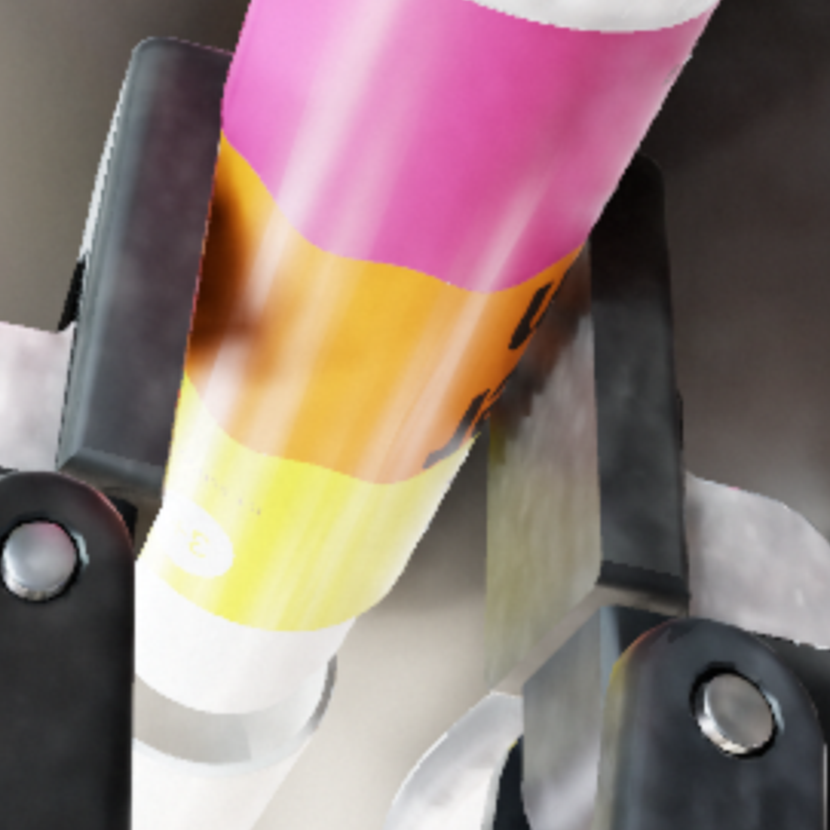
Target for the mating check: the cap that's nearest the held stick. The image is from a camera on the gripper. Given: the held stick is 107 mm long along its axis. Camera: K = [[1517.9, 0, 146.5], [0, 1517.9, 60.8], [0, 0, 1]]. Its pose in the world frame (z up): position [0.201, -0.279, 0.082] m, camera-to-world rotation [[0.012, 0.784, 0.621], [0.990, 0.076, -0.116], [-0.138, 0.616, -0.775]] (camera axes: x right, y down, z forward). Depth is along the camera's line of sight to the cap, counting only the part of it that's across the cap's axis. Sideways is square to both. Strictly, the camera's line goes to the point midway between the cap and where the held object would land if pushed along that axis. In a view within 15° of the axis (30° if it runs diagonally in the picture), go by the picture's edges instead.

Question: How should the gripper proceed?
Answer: It's lined up and straight, so slide it straight in.

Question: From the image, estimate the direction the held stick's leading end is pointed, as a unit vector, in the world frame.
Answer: [0.98, -0.21, 0.01]

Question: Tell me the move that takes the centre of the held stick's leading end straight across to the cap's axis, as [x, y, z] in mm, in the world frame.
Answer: [0.0, 0.0, 0.0]

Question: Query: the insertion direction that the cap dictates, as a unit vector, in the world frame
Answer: [0.97, -0.24, 0.00]
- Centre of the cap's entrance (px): (199, 631)
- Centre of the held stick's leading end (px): (212, 603)
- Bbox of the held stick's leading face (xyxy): [98, 503, 324, 716]
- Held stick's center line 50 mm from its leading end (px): (350, 279)
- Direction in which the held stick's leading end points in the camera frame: [-0.20, 0.76, 0.62]
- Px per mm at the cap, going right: 9.7
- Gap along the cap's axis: 5.6 mm
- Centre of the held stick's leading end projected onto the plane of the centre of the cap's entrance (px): (199, 631)
